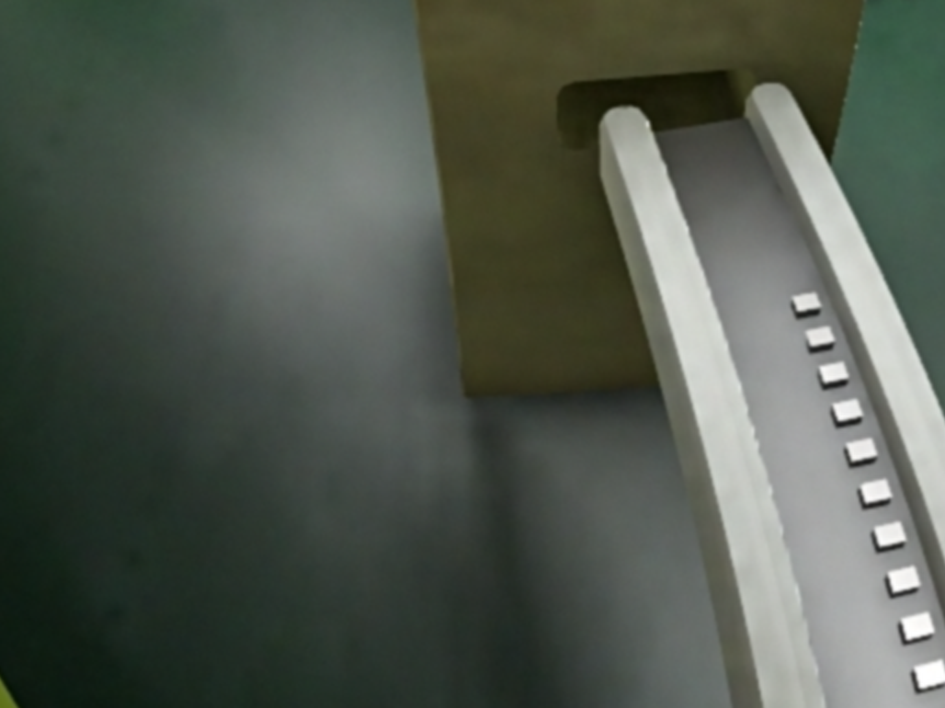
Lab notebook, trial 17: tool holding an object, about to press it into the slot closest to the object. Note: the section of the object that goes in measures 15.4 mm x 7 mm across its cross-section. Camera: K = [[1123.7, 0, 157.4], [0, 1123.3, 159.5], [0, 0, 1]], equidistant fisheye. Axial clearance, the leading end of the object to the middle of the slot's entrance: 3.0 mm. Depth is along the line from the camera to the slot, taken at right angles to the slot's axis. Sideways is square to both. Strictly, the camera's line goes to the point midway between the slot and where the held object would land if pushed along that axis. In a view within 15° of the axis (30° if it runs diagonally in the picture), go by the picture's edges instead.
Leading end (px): (691, 123)
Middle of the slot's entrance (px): (656, 110)
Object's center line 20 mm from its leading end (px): (770, 323)
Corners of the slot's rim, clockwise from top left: (556, 83), (757, 67), (747, 136), (557, 151)
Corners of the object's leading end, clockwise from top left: (594, 102), (786, 72), (778, 143), (596, 173)
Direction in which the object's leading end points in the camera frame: [0.08, -0.65, 0.75]
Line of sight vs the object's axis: 44 deg
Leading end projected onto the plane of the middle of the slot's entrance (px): (684, 95)

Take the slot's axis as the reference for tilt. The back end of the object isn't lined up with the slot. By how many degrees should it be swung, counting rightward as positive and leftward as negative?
-7°

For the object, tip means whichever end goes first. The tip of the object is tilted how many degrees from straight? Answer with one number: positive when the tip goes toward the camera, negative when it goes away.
-4°

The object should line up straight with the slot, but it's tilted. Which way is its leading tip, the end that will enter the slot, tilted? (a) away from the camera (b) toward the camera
a

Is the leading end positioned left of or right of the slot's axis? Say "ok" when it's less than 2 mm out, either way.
Right

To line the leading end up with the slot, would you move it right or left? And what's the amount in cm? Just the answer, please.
0.25 cm left

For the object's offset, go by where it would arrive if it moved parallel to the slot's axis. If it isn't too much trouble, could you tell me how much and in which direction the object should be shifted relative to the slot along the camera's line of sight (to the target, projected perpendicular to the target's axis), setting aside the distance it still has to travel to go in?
0.9 mm away from the camera

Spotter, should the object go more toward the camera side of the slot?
No
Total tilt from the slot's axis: 8 deg
